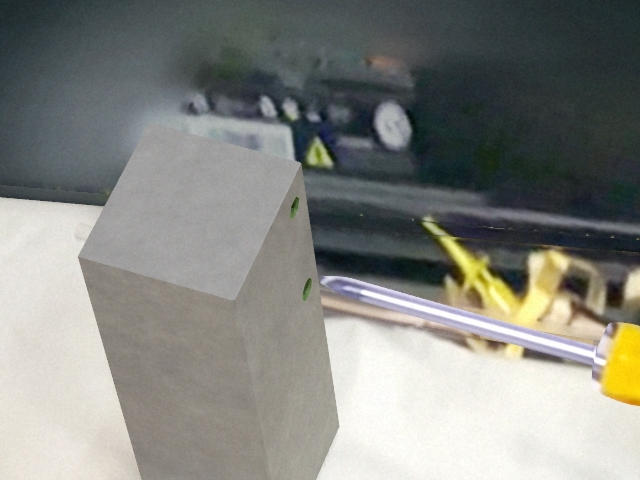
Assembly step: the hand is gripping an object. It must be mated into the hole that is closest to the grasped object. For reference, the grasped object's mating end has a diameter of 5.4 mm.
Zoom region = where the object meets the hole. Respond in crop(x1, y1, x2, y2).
crop(280, 210, 440, 370)
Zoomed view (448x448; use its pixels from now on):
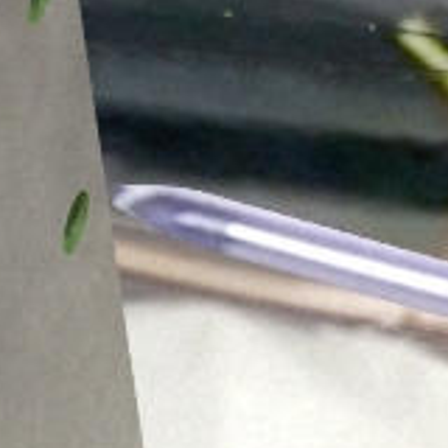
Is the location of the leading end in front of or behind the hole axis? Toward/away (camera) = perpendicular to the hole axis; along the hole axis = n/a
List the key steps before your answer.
Leading end at (117, 194), hole at (76, 221)
Gap along the axis ≈ 4.1 mm
Pushed straight in, it lands at (79, 184)
Its miss has a component of 6.8 px toward the viewer
Scale that way ≈ 2.73 px/mm
Offset = 6.8 / 2.73 = 2.5 mm
Answer: in front
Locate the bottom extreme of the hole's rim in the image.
(67, 254)
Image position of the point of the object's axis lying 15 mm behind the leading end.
(257, 234)
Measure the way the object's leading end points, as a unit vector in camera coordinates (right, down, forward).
[-0.92, -0.26, 0.28]
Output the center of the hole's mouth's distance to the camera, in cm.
67.6 cm
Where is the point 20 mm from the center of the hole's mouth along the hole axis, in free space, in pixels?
(261, 273)
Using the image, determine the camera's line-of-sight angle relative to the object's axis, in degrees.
74
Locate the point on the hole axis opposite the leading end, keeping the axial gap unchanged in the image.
(114, 232)
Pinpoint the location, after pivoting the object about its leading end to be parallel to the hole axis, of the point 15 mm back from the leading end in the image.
(257, 233)
